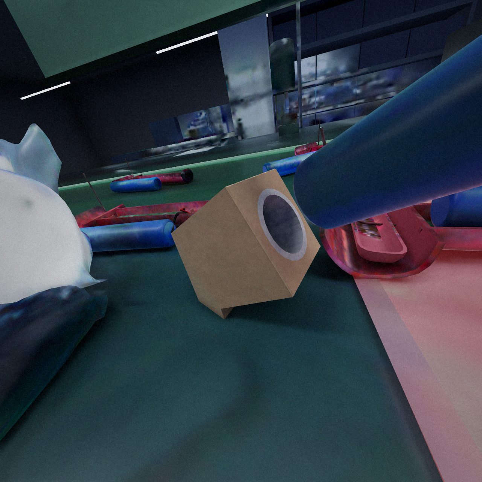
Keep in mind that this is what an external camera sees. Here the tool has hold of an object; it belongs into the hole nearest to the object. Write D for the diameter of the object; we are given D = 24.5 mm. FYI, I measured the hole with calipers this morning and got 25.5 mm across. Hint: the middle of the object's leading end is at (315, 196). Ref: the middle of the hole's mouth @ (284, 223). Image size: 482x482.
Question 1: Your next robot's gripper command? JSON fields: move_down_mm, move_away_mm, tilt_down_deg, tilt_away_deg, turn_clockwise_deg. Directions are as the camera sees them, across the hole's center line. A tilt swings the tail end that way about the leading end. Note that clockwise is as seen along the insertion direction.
{"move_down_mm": 3.8, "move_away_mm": 1.0, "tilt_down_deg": -3, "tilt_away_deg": 14, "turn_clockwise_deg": 0}
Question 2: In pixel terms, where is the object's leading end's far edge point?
(332, 188)
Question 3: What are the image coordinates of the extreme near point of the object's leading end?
(295, 205)
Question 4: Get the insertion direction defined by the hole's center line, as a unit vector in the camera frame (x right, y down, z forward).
[-0.66, 0.33, 0.68]
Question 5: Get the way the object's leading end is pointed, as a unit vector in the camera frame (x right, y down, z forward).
[-0.51, 0.21, 0.83]
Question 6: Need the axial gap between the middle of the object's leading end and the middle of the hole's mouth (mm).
15.8 mm
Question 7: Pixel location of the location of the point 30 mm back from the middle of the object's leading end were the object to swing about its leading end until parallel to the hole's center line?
(429, 135)
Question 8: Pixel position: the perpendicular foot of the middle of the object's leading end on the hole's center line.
(321, 205)
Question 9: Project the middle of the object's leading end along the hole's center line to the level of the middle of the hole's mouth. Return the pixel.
(279, 215)
